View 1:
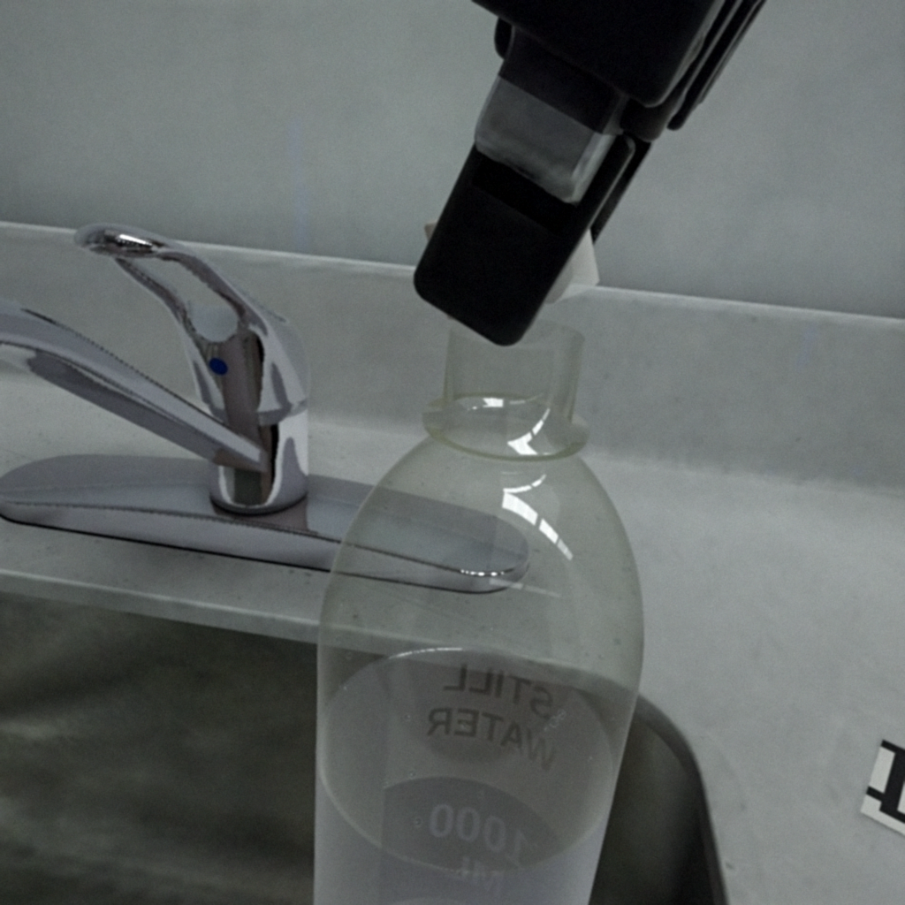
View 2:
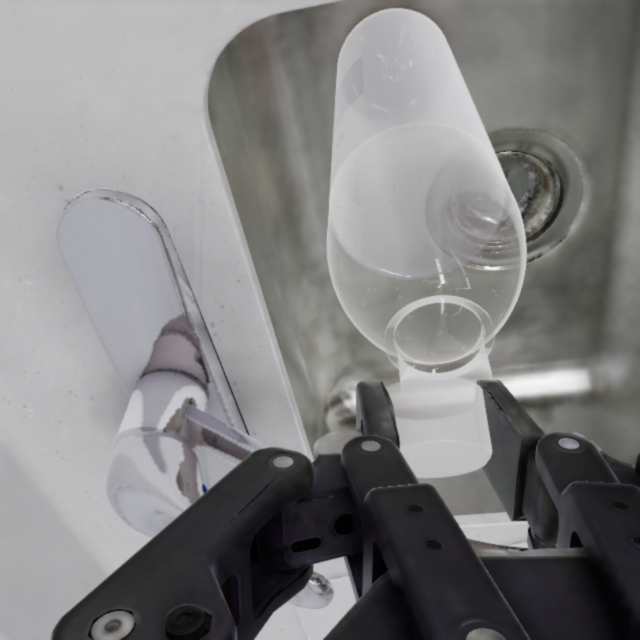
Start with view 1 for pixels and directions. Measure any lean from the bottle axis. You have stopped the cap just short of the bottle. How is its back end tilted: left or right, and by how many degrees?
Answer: Left, 19°
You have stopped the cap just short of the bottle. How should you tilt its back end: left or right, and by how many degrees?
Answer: Right, 19°
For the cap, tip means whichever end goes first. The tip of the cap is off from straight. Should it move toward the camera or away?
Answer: away
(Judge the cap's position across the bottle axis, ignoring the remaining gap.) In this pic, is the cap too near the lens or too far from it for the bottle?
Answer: Too far
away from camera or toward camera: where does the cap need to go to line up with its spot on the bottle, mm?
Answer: toward camera, 5.3 mm
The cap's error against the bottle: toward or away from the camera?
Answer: Away
